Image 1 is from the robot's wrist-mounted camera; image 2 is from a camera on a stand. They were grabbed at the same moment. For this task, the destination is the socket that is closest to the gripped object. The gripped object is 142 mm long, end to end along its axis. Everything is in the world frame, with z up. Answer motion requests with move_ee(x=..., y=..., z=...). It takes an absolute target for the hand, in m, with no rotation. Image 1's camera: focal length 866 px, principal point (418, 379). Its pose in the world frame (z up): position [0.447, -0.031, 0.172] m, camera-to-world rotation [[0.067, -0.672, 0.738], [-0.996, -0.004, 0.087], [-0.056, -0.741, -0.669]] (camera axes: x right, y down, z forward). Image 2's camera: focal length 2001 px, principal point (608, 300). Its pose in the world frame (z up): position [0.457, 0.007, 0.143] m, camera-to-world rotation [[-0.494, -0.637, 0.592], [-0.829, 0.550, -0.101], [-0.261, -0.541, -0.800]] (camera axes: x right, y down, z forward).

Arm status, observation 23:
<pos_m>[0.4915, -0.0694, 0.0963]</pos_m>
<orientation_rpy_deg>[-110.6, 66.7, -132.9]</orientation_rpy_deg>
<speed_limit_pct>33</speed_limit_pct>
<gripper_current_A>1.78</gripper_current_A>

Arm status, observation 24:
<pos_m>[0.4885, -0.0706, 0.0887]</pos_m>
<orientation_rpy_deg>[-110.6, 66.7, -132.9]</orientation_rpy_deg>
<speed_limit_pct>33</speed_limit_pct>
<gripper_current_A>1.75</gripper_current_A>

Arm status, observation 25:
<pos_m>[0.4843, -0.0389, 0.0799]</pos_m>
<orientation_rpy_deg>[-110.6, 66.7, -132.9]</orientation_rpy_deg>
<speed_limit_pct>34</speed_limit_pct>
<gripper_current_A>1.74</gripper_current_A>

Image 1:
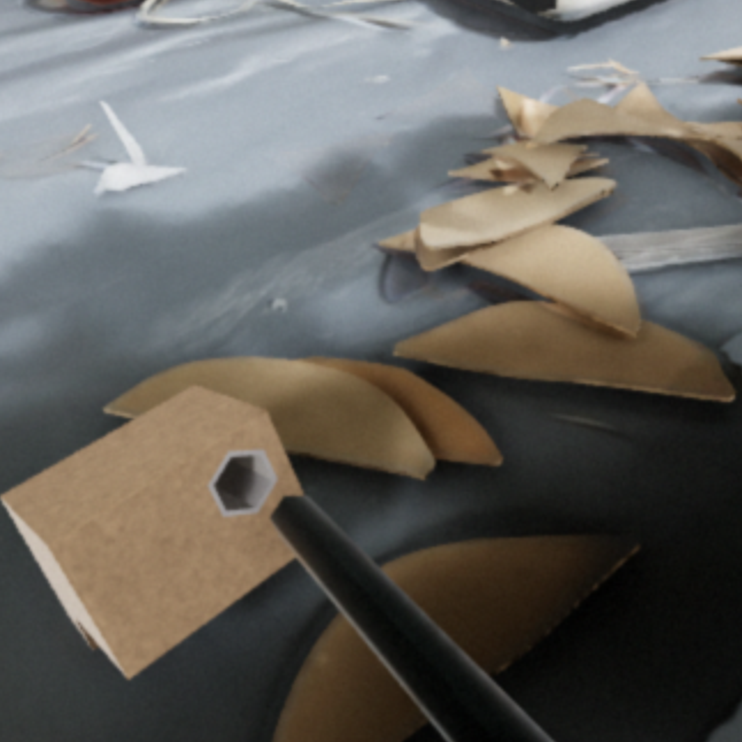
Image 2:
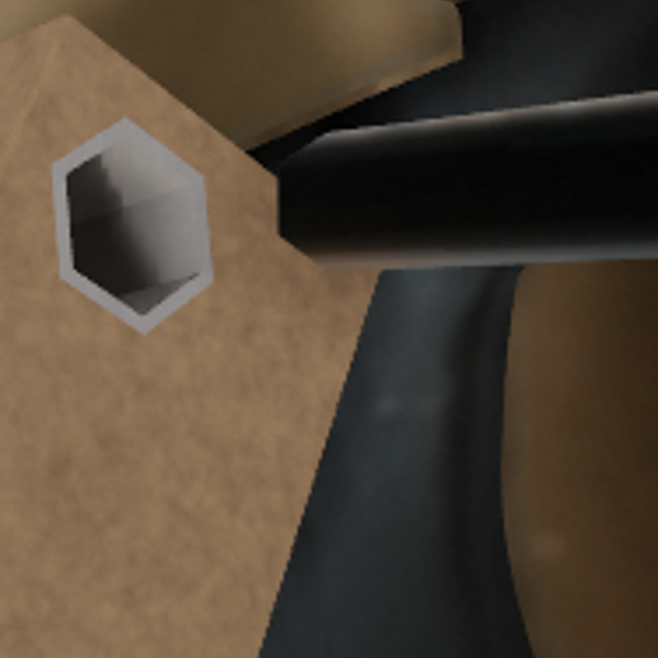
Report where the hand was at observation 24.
[0.4885, -0.0706, 0.0887]

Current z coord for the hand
0.0799 m

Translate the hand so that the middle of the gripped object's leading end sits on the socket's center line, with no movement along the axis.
move_ee(x=0.4844, y=-0.0366, z=0.0841)

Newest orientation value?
[-110.6, 66.7, -132.9]

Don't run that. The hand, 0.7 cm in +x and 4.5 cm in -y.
move_ee(x=0.4913, y=-0.0839, z=0.0799)
